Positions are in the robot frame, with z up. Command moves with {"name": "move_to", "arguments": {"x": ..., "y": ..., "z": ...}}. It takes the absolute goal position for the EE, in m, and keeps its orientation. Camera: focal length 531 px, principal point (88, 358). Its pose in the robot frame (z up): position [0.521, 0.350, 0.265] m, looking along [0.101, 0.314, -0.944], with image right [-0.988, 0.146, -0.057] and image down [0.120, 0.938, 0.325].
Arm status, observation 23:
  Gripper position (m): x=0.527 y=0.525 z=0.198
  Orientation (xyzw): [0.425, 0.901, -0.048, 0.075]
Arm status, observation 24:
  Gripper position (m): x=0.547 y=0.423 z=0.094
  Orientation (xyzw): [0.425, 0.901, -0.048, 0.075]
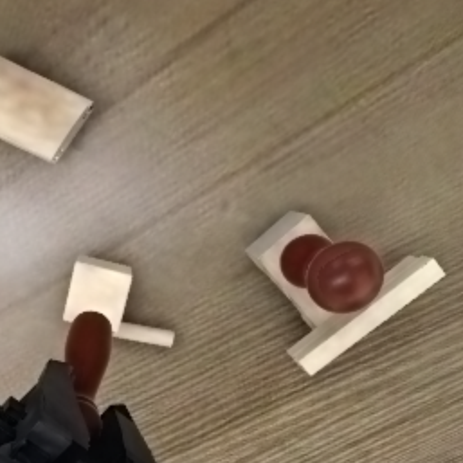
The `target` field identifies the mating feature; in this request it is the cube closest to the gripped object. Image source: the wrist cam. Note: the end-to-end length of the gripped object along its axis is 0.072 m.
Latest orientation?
[0.425, 0.901, -0.048, 0.075]
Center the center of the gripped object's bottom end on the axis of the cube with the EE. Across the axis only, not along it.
{"name": "move_to", "arguments": {"x": 0.546, "y": 0.419, "z": 0.094}}
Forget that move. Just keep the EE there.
{"name": "move_to", "arguments": {"x": 0.547, "y": 0.423, "z": 0.094}}
